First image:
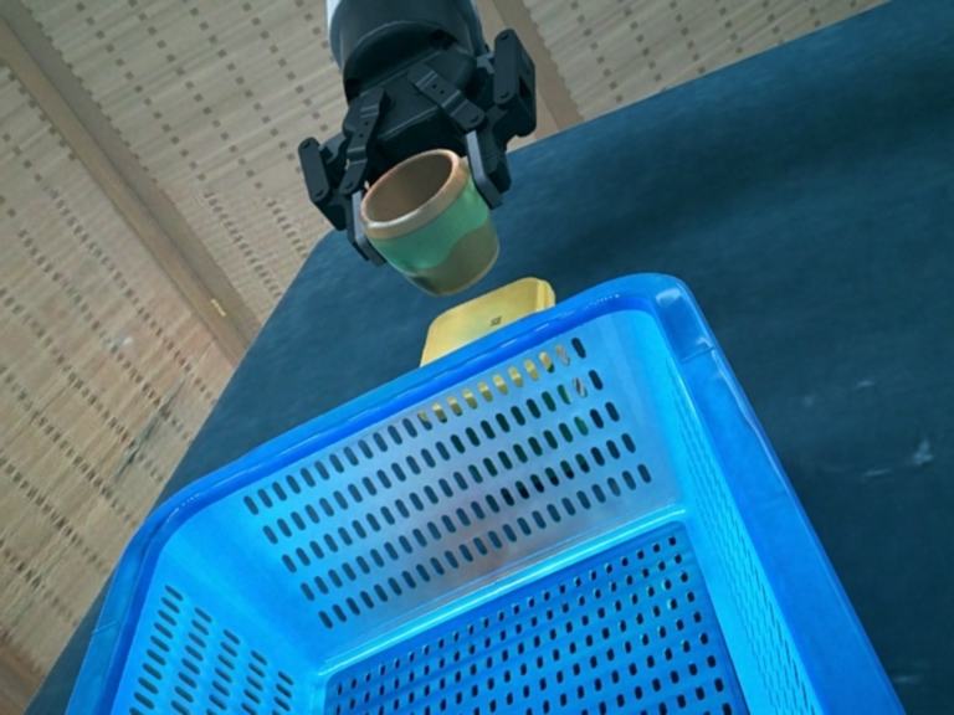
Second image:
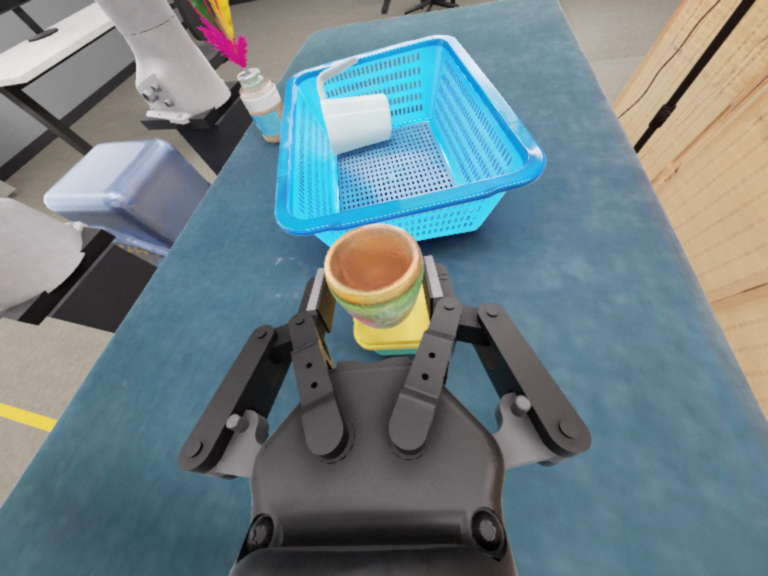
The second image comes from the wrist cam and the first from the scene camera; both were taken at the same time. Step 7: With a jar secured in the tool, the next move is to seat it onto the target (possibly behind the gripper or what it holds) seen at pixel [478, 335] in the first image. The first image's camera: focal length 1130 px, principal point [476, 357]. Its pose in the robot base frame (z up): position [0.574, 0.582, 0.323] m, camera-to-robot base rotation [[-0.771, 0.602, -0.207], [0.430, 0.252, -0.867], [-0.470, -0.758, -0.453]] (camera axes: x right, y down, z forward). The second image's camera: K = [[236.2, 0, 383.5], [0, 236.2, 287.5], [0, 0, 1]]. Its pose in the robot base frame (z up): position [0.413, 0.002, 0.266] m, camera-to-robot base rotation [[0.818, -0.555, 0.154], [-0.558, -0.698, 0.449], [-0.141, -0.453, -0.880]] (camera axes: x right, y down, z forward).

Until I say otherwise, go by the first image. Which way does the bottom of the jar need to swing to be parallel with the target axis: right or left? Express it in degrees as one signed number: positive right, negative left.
-2.8
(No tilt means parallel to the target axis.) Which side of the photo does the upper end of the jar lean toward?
The left.
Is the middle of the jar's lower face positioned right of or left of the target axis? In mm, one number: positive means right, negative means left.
10.6
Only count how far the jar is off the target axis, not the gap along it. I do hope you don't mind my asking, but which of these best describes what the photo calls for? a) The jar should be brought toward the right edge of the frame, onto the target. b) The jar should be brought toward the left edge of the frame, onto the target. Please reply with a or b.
b
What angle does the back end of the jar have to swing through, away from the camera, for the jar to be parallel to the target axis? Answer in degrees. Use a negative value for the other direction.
7.9
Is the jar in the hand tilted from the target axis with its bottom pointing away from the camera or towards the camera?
Away
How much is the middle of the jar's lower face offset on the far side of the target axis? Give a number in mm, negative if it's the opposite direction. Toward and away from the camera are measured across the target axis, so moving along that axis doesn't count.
17.1
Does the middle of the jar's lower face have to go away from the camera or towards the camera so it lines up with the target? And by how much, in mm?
Towards, 17.1 mm
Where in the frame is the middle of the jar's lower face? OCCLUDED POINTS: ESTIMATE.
[461, 266]
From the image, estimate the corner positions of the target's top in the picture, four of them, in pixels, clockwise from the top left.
[430, 316], [539, 269], [535, 357], [411, 406]
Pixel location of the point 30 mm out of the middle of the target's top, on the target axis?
[449, 288]
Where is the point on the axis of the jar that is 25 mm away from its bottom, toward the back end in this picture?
[436, 229]
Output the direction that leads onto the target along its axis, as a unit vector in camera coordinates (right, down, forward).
[0.47, 0.76, 0.45]
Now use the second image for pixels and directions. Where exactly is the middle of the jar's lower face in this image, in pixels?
[383, 303]
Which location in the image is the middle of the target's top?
[393, 295]
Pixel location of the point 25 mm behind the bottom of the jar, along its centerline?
[378, 283]
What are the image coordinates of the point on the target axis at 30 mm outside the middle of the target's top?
[389, 279]
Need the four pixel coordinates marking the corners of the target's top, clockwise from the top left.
[359, 260], [426, 254], [435, 340], [355, 343]
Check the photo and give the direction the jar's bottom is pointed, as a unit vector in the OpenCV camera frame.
[0.14, 0.58, 0.80]
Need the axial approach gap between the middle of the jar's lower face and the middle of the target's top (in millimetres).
29.8 mm
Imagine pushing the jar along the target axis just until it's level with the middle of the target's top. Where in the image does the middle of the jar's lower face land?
[388, 316]
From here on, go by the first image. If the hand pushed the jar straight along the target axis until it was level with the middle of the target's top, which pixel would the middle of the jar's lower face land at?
[488, 312]
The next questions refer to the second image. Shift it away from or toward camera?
Away
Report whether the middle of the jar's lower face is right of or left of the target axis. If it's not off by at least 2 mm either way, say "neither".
Left
